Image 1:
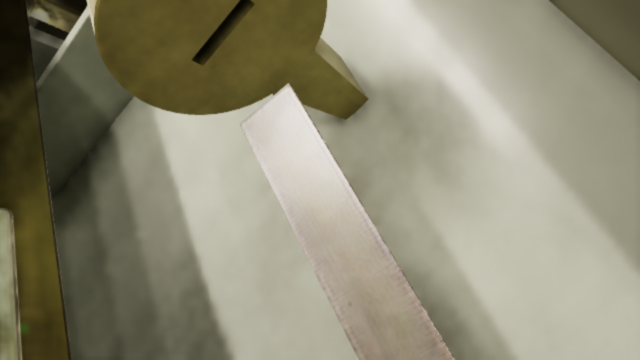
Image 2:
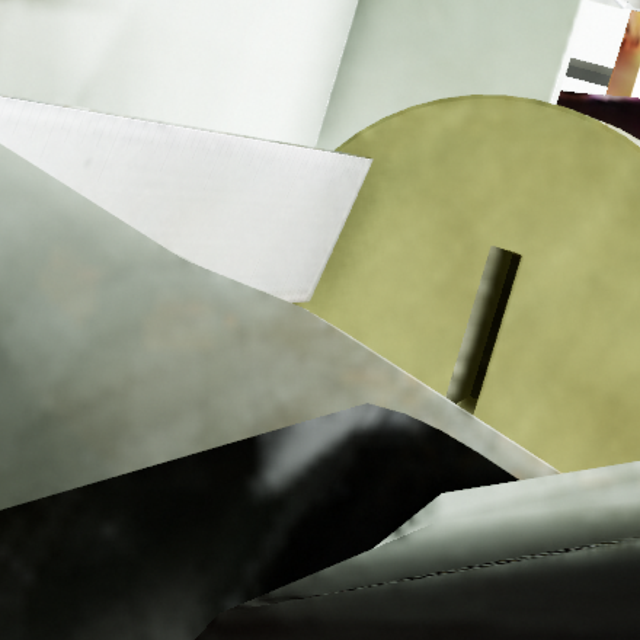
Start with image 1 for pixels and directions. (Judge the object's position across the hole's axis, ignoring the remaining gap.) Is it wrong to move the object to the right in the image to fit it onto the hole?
Yes
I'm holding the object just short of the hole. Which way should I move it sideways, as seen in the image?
Left.
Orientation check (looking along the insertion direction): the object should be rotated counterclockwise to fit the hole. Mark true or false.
True
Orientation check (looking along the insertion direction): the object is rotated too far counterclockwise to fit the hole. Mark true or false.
False
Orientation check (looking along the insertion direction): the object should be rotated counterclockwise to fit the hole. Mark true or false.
True
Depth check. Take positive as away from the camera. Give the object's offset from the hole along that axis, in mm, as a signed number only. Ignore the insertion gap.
+26.3
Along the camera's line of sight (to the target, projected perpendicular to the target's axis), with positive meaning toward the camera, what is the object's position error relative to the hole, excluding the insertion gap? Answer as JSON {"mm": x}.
{"mm": -26.3}
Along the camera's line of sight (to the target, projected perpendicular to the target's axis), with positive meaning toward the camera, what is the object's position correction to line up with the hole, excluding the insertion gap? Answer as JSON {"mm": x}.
{"mm": 26.3}
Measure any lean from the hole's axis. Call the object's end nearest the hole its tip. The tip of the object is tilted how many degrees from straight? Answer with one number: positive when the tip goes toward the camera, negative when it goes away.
+6°
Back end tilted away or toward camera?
away
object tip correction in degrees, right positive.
3
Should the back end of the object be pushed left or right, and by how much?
Left, 3°
